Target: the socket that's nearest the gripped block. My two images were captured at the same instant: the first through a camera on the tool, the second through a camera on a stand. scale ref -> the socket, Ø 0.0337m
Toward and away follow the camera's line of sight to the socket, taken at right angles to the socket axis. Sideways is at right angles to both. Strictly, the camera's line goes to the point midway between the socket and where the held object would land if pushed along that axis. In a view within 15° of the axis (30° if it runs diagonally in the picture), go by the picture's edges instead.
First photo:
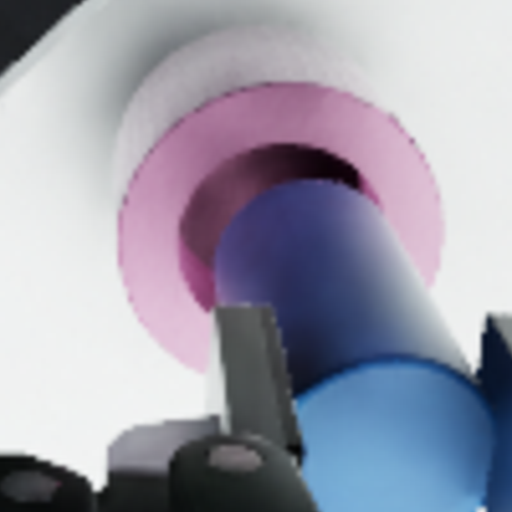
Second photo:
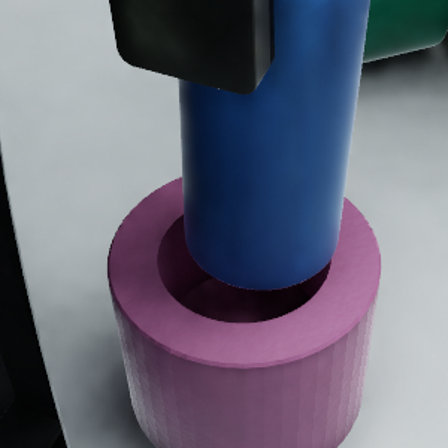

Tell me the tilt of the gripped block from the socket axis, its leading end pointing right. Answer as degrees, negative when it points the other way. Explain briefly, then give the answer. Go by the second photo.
Leading end at (261, 234)
30 mm back along its center line: (266, 108)
If it were straight, that would be at (261, 109)
The difference has a component of 4.6 px right
At about 6.02 px/mm, that's 4.6 / 6.02 = 0.8 mm
Its rear end leans asin(0.8 / 30) = 2° that way, so its leading end points left
Answer: -2
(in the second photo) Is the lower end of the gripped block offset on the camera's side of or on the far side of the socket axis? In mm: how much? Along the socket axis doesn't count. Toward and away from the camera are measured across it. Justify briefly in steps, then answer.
The second photo: leading end at (261, 234), socket at (244, 254)
The first photo: leading end at (305, 264), socket at (283, 244)
Let g be the gap along the axis, d the offset away from the second photo's camera, and s the offset to the right in the second photo
s ≈ 3.4 mm
In the second photo it looks 3.7 mm out along the axis: 0.68 g + 0.73 d - 0.01 s = 3.7
In the first photo it looks 2.3 mm across the axis (right is positive): 1.0 d + 0.03 s = 2.3
Solving: g = 3.1 mm, d = 2.2 mm
Answer: 2.2 mm to the far side
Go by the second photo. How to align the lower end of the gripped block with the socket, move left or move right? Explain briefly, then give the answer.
Leading end at (261, 234), socket at (244, 254)
Gap along the axis ≈ 3.1 mm
Pushed straight in, it lands at (261, 246)
Its miss has a component of 17.4 px right
Scale that way ≈ 5.19 px/mm
Offset = 17.4 / 5.19 = 3.4 mm
Answer: Left
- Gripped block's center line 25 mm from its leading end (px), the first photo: (331, 334)
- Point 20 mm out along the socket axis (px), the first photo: (299, 293)
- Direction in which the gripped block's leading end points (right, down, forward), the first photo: [0.01, -0.33, 0.94]
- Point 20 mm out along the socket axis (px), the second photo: (242, 177)
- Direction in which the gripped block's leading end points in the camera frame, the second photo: [-0.03, 0.65, 0.76]
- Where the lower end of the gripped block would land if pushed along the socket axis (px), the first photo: (303, 257)
